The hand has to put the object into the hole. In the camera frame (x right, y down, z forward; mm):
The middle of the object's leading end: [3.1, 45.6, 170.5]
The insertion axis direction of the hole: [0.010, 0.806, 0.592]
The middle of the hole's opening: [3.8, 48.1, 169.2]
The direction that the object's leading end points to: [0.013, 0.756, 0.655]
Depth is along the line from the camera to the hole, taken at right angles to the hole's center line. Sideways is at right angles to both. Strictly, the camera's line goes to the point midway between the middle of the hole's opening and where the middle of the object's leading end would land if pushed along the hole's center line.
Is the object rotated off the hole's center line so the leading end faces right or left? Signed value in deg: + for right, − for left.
0
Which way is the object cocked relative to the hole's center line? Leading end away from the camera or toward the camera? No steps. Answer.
away
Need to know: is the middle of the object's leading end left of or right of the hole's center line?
left
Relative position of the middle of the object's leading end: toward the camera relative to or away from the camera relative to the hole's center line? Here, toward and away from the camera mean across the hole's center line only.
away
